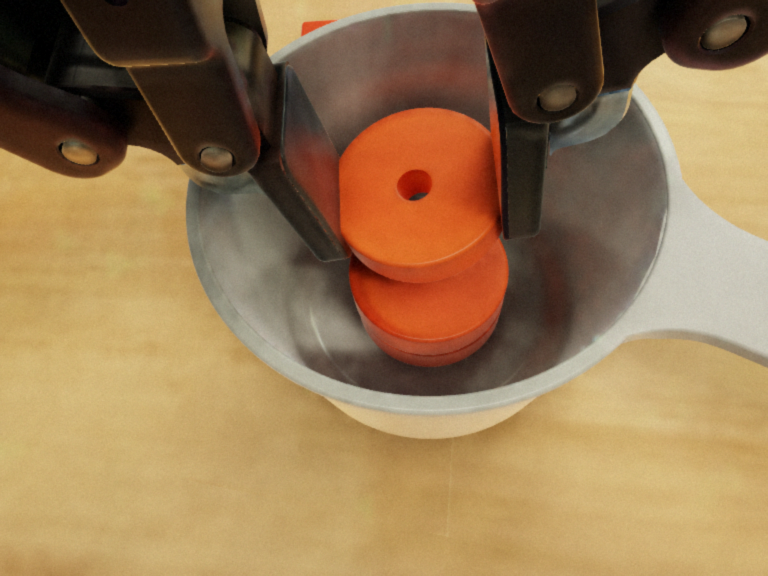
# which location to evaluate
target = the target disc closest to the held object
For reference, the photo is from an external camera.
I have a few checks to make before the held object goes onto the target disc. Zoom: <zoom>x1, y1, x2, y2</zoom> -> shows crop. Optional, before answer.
<zoom>300, 80, 630, 410</zoom>
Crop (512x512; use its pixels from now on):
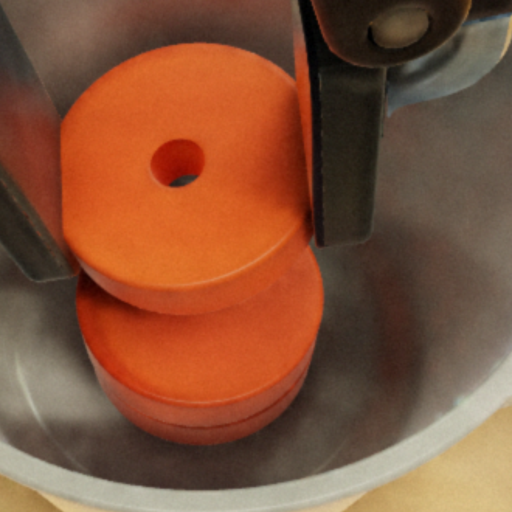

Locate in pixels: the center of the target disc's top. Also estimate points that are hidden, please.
(198, 288)

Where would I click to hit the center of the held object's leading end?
(191, 194)

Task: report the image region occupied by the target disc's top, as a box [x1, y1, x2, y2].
[75, 184, 323, 406]

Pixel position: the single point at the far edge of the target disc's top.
(196, 184)

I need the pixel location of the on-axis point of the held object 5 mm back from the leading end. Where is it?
(185, 177)

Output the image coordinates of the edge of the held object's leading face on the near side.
(194, 316)

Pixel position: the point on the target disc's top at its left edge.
(74, 291)

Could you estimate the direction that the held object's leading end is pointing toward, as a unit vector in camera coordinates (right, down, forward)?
[0.22, 0.34, 0.92]

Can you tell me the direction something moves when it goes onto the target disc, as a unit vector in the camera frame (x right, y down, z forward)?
[0.08, 0.42, 0.90]

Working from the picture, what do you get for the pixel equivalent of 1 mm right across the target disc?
6.6

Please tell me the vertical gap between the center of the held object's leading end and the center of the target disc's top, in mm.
11.8

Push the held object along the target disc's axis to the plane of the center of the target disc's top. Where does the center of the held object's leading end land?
(192, 236)

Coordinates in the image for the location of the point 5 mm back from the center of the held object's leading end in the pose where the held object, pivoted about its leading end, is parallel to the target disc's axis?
(190, 174)

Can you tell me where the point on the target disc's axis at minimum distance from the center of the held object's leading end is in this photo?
(197, 249)

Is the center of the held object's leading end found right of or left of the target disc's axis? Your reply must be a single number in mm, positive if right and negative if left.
-0.8

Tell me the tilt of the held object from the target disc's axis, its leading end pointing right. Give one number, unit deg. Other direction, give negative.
8

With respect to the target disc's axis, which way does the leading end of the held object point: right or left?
Right

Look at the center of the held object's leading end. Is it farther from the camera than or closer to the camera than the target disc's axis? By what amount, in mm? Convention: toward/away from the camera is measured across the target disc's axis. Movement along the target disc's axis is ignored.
9.2 mm farther

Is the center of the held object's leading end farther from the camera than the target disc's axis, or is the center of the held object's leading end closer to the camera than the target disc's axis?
Farther

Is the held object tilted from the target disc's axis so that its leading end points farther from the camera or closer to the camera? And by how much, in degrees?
5° farther

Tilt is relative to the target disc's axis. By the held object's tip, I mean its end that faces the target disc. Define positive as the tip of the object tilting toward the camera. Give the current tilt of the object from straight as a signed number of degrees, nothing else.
-5
